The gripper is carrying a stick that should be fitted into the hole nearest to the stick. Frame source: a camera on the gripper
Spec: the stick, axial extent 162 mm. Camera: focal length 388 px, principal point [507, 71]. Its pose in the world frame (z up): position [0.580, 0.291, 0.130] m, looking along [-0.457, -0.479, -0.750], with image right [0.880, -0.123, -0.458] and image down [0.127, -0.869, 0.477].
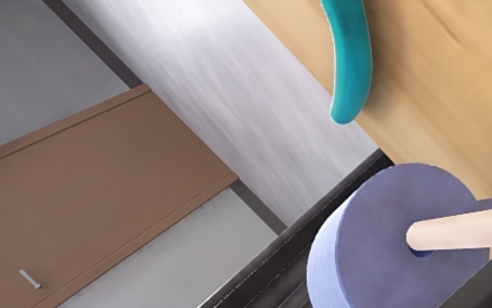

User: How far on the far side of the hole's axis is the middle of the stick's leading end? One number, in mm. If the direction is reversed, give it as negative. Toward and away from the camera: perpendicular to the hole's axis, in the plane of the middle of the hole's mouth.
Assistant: -6
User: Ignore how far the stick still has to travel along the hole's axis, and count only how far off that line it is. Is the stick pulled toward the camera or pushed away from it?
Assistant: pulled
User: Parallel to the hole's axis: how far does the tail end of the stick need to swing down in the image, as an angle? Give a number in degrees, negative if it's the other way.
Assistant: -8.8
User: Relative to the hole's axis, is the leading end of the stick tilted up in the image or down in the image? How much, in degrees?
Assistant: Up, 8.8°
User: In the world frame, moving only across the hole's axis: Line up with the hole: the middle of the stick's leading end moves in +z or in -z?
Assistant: -z
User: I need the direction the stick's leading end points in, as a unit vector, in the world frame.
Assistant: [-0.81, -0.58, -0.09]
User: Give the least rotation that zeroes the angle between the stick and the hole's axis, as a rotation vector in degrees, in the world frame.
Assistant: [-3, 4, 7]
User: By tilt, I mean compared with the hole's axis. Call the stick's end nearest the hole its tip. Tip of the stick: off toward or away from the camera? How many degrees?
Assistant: Away, 1.7°
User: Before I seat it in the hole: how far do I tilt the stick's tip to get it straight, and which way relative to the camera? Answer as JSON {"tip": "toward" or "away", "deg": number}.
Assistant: {"tip": "toward", "deg": 1.7}
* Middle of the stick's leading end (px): [414, 236]
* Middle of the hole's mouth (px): [421, 241]
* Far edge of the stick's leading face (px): [423, 231]
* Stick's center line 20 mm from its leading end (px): [447, 232]
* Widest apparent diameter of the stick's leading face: 24 px
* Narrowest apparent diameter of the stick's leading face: 20 px
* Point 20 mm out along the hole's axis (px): [450, 226]
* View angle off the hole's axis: 25.8°
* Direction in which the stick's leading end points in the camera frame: [-0.60, 0.36, 0.71]
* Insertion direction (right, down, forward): [-0.56, 0.50, 0.66]
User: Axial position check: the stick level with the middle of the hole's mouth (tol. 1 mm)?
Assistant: No
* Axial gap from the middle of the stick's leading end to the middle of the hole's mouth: 10 mm
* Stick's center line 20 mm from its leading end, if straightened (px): [445, 219]
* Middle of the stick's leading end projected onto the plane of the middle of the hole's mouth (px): [401, 243]
